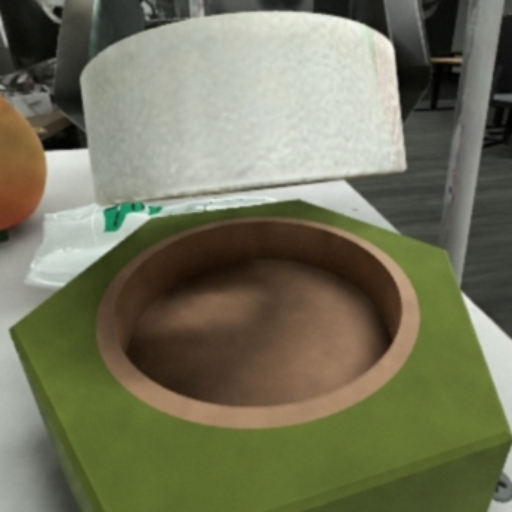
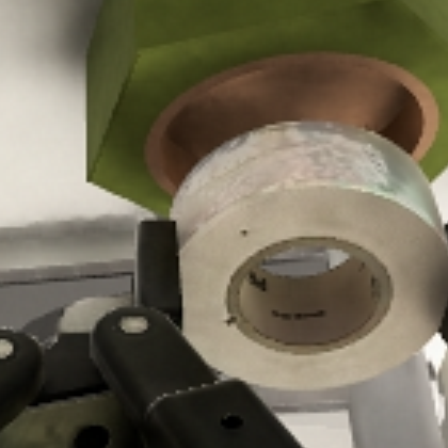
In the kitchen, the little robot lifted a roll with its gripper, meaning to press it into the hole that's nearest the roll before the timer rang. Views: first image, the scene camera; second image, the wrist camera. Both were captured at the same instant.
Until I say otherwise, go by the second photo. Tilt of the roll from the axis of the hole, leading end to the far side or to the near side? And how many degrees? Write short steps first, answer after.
If it were straight, the roll would be seen about 63° from end-on
It's seen about 40° from end-on
Its back end leans 63 - 40 = 23° to the near side, so its leading end points to the far side
Final answer: 23° to the far side

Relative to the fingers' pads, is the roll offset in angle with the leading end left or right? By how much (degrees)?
4° right
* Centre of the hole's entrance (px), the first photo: (258,282)
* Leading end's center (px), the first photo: (253,189)
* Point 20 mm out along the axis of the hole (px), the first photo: (255,194)
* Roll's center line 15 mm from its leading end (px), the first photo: (244,110)
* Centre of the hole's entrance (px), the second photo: (289,147)
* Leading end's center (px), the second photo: (299,231)
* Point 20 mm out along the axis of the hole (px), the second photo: (300,227)
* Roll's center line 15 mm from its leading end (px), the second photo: (306,281)
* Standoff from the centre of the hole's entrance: 20.9 mm
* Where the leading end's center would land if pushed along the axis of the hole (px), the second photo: (287,146)
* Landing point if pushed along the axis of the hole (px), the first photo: (257,281)
